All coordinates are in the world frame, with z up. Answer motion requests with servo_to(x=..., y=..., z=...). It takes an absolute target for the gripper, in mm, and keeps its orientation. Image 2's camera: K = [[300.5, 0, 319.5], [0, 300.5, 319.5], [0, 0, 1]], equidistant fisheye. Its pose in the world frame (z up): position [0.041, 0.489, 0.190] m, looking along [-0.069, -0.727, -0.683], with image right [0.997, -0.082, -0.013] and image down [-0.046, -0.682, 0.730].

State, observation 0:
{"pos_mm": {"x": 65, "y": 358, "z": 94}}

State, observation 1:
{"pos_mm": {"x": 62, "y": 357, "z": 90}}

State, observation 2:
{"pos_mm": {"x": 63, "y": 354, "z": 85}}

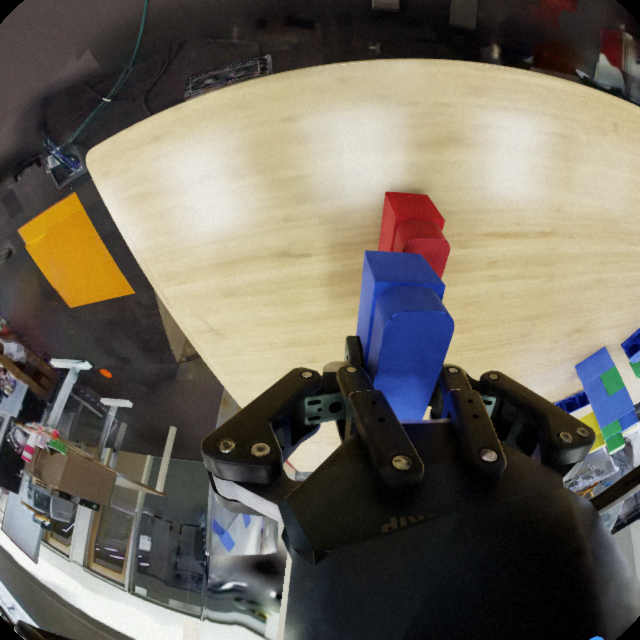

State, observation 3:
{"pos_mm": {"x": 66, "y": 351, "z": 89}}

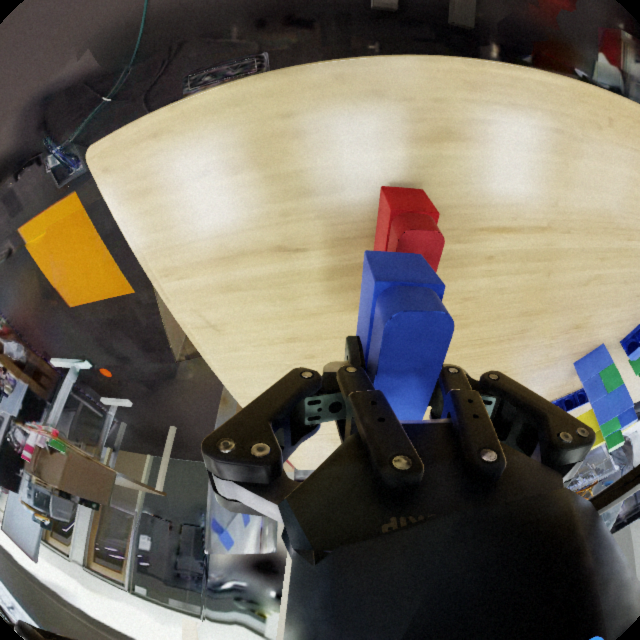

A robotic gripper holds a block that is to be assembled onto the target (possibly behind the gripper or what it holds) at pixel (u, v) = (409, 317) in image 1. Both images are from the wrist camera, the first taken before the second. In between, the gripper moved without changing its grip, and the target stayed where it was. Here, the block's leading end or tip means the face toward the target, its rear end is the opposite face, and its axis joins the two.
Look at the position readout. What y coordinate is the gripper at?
351
